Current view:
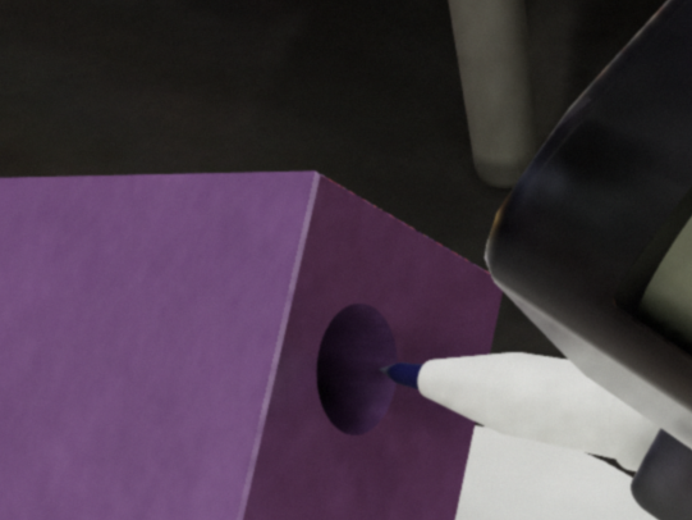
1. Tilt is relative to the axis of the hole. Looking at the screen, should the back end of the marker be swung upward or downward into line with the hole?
upward

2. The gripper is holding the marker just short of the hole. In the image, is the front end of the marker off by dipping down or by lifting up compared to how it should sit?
up

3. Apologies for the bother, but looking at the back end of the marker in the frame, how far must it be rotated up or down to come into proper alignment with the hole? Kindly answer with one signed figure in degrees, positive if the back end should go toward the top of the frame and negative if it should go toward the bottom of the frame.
+6°

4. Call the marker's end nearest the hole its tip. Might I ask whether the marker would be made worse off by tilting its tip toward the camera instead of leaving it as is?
No
